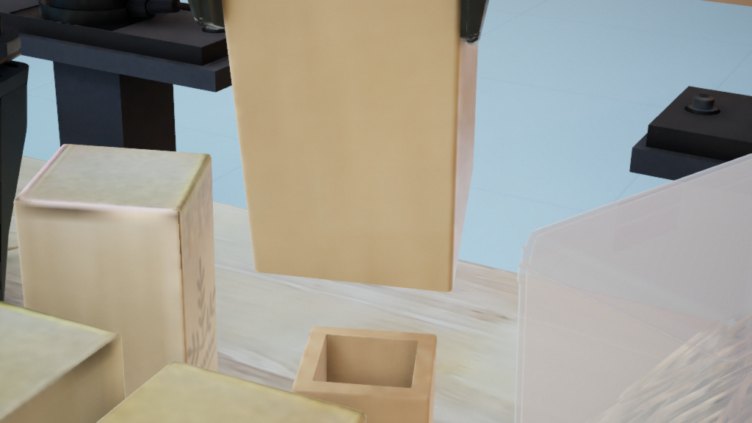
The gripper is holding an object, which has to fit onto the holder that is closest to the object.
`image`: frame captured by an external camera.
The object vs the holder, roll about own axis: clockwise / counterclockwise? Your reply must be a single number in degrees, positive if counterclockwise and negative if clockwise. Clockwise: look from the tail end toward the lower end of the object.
-4

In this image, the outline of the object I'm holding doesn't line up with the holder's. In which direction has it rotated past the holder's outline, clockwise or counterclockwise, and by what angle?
Clockwise, 4°.

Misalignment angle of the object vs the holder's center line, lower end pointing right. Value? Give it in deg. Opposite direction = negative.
+3

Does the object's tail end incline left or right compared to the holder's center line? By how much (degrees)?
Left, 3 degrees

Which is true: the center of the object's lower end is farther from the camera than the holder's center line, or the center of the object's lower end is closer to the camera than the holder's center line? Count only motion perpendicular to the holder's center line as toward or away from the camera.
Closer

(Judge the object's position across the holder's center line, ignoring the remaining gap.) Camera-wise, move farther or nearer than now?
Farther

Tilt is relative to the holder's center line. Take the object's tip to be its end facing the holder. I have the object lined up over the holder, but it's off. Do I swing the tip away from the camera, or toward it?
Toward the camera.

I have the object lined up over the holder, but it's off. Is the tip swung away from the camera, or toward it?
Away from the camera.
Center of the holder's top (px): (367, 359)
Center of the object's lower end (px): (368, 216)
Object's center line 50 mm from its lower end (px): (361, 23)
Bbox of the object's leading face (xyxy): [253, 149, 473, 294]
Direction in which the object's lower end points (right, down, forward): [0.02, 0.75, 0.66]
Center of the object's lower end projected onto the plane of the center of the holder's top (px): (365, 363)
